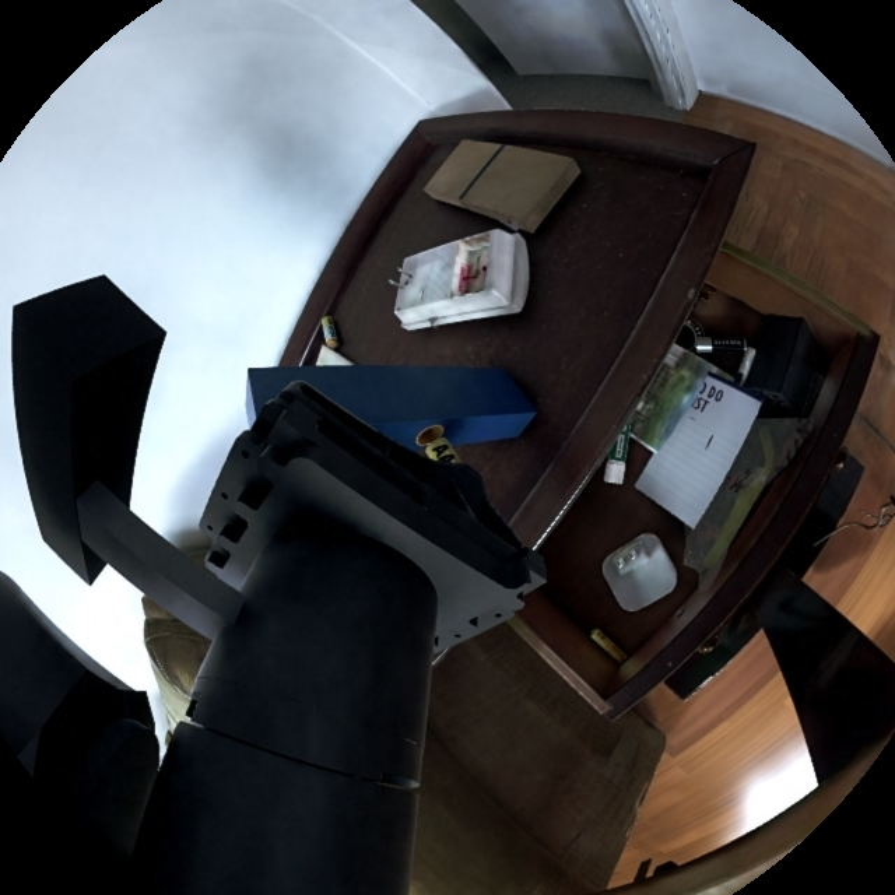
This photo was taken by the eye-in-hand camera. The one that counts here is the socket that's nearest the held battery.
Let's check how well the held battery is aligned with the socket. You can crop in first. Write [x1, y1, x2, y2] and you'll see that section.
[370, 360, 510, 500]
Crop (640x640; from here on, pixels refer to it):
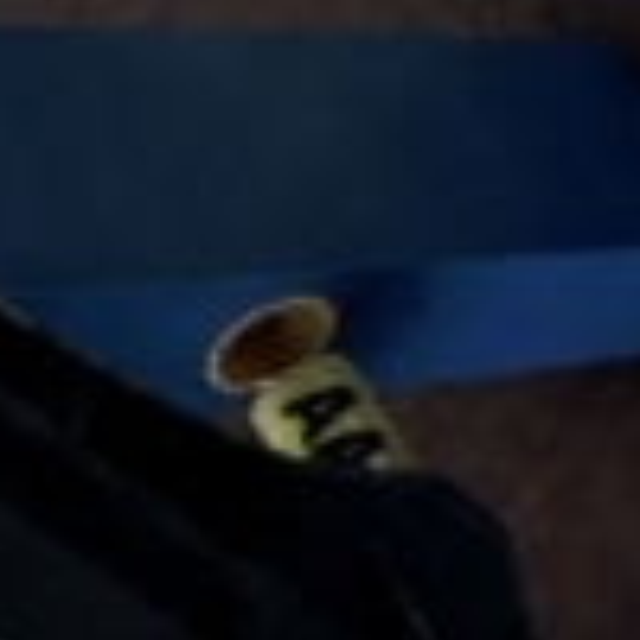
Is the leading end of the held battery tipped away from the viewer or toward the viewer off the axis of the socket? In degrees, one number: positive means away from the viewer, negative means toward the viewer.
-8
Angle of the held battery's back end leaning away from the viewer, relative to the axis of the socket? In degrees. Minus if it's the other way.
8
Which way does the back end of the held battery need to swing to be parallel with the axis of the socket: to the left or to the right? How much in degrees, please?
3 degrees left
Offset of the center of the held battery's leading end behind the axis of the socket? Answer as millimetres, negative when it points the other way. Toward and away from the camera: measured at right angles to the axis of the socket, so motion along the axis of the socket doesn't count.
2
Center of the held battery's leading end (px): [297, 386]
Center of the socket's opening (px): [272, 346]
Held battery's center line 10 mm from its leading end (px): [340, 449]
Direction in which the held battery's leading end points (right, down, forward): [-0.52, -0.78, 0.33]
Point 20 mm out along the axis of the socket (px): [345, 471]
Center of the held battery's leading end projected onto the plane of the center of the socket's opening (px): [277, 351]
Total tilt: 8 degrees
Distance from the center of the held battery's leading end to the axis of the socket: 2 mm
